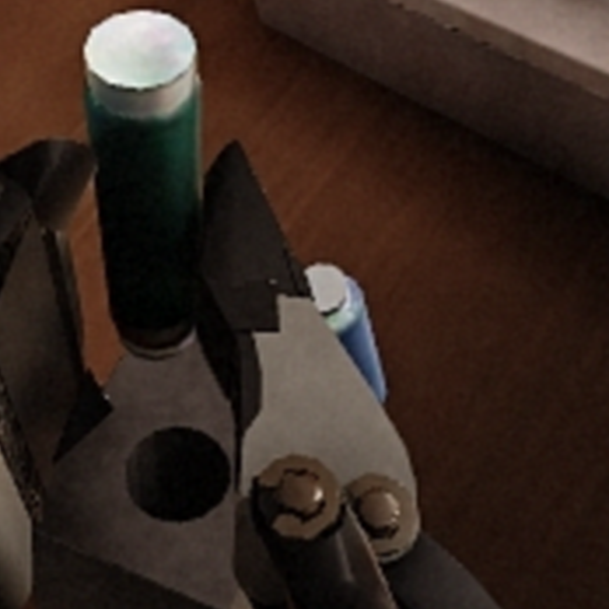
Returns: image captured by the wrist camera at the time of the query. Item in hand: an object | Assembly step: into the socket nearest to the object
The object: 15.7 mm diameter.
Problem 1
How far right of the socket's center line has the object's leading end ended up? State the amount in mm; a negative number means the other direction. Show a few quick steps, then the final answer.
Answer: Leading end at [156, 324], socket at [177, 472]
Gap along the axis ≈ 27.0 mm
Pushed straight in, it lands at [160, 415]
Its miss has a component of 14.3 px left
Scale that way ≈ 5.31 px/mm
Offset = 14.3 / 5.31 = 2.7 mm
Final answer: -2.7

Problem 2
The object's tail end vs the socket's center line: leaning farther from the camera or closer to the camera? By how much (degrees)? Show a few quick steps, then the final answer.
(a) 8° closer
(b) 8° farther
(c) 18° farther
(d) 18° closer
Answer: Leading end at [156, 324]
50 mm back along its center line: [145, 137]
If it were straight, that would be at [145, 101]
The difference has a component of 32.4 px closer to the camera
At about 4.42 px/mm, that's 32.4 / 4.42 = 7.3 mm
Its tail end leans asin(7.3 / 50) = 8° that way, so its leading end points farther from the camera
Final answer: a

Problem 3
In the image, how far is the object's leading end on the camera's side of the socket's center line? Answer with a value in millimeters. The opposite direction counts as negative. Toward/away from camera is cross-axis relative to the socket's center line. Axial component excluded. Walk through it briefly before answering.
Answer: Leading end at [156, 324], socket at [177, 472]
Gap along the axis ≈ 27.0 mm
Pushed straight in, it lands at [160, 415]
Its miss has a component of 58.3 px farther from the camera
Scale that way ≈ 4.67 px/mm
Offset = 58.3 / 4.67 = 12.5 mm
Final answer: -12.5
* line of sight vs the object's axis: 31°
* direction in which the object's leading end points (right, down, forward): [0.00, 0.68, 0.74]
